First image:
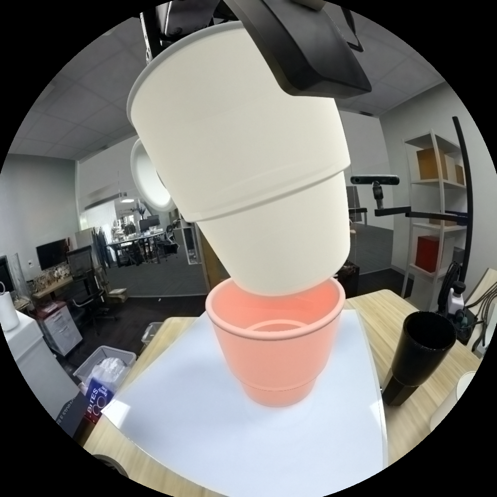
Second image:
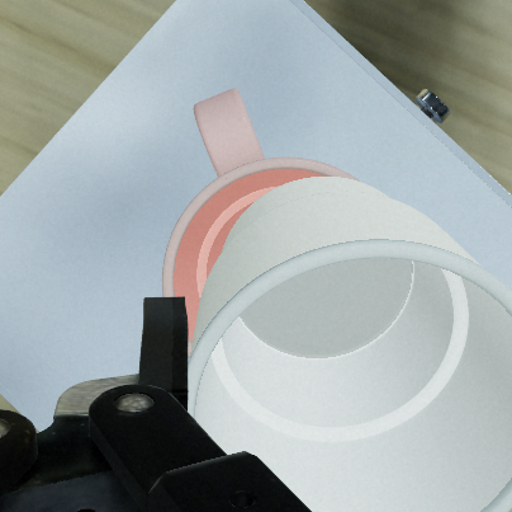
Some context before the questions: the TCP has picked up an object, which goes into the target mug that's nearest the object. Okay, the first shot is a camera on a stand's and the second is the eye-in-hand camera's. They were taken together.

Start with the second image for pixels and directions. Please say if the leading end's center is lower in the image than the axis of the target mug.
No

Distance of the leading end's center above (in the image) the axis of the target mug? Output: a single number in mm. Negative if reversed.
3.1

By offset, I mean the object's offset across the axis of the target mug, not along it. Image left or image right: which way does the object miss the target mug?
Image right

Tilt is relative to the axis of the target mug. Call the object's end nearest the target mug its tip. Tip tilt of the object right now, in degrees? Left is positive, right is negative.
+5°

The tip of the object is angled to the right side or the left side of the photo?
It is angled to the left side.

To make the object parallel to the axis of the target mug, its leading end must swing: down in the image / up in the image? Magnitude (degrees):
Down, 19 degrees

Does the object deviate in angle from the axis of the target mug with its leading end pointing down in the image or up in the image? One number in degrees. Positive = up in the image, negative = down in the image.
19
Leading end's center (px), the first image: [289, 254]
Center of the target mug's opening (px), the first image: [274, 290]
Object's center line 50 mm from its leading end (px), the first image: [240, 124]
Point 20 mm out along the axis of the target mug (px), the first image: [271, 246]
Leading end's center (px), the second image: [319, 272]
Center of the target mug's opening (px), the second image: [284, 282]
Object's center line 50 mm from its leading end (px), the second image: [352, 375]
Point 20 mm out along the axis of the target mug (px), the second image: [284, 286]
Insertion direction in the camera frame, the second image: [0.10, -0.05, 0.99]
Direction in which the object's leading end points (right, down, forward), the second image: [0.00, -0.38, 0.92]
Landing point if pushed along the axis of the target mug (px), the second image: [317, 269]
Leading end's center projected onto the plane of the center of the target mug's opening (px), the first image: [291, 294]
